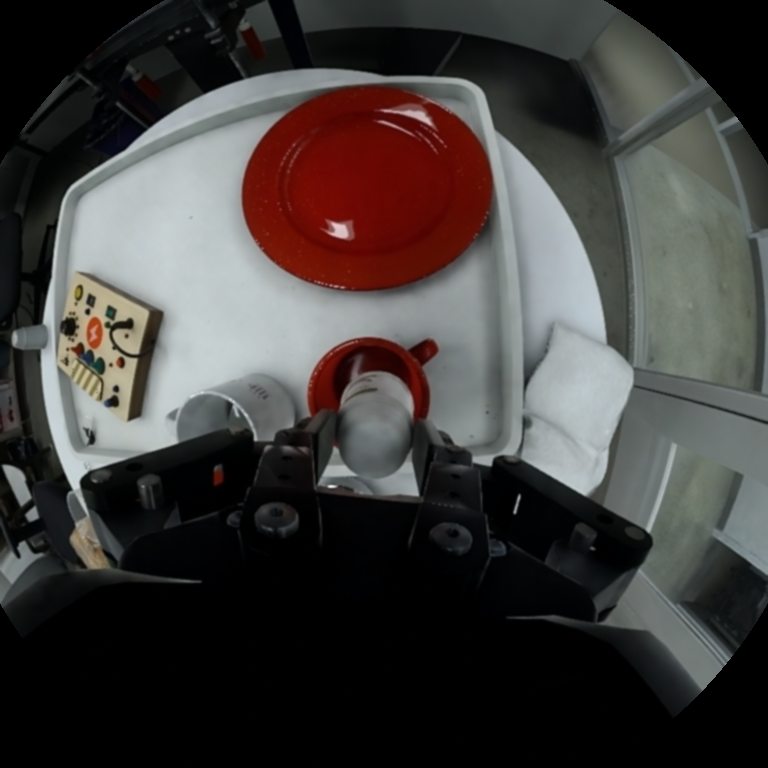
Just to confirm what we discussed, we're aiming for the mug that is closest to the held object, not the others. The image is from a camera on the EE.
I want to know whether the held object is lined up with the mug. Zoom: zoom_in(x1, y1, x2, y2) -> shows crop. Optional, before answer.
zoom_in(250, 270, 480, 500)
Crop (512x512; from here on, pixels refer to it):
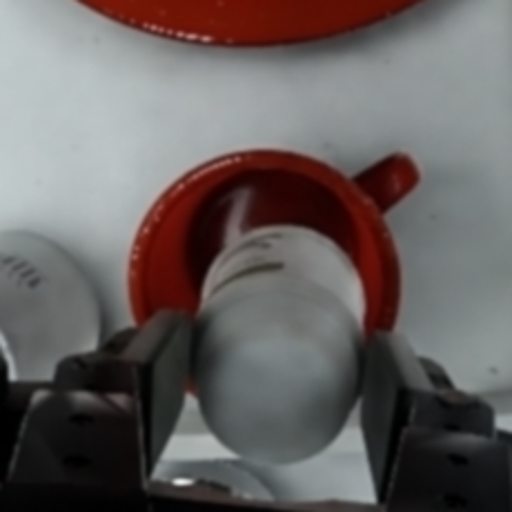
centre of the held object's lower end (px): [283, 304]
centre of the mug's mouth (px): [262, 290]
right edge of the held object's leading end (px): [364, 304]
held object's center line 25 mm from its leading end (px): [280, 331]
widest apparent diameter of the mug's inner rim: 249 px
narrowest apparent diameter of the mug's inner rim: 241 px
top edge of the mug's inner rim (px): [261, 163]
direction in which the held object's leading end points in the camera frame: [0.00, -0.18, 0.98]

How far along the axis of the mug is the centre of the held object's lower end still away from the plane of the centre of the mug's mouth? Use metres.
Hard to tell when looking along the axis: roughly 0.0230 to 0.0460 m. A look from the side would help.
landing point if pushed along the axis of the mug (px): [285, 282]

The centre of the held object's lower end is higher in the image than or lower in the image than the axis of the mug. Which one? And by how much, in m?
0.0027 m higher

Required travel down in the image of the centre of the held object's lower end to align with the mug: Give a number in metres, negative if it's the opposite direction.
+0.0027

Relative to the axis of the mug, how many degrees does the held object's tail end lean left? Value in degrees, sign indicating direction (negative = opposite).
+0.2

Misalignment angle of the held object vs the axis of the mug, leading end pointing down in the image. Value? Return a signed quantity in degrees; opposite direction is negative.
-1.8

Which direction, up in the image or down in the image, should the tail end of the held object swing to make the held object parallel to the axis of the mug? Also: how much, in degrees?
1.8 degrees up
